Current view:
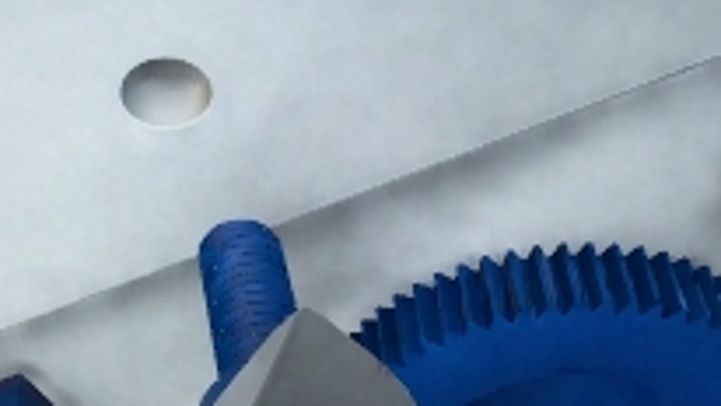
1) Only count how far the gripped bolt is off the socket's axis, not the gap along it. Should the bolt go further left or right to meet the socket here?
left
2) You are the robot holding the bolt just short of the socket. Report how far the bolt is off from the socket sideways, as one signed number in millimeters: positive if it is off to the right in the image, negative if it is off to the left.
+7.4 mm
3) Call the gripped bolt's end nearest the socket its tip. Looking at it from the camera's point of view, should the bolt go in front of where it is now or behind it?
front
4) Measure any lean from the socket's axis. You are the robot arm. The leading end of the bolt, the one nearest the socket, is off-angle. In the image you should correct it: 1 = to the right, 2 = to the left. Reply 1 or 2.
1
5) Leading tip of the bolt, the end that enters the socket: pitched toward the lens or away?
Away
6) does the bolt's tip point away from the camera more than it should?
yes
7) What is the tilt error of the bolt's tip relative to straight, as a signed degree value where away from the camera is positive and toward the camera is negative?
+5.6°
